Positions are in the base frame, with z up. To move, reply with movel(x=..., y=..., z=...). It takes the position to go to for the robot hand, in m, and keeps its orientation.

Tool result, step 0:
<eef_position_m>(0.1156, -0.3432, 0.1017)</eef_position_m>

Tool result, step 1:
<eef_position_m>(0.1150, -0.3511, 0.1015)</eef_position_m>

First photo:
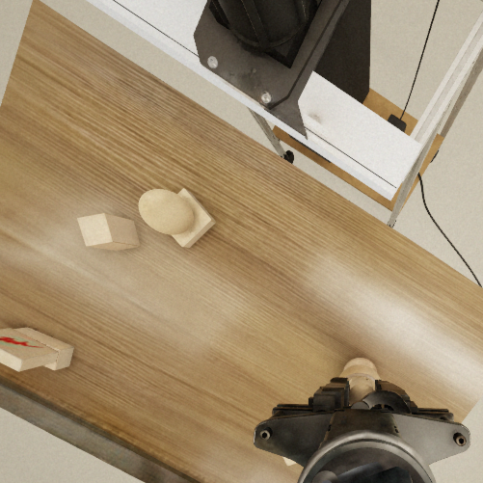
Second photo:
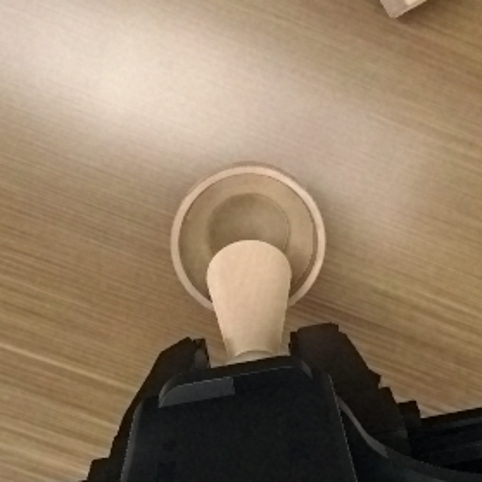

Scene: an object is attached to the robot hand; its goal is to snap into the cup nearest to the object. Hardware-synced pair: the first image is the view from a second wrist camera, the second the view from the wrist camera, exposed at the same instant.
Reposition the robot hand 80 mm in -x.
movel(x=0.0350, y=-0.3511, z=0.1015)
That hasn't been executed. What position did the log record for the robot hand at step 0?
(0.1156, -0.3432, 0.1017)
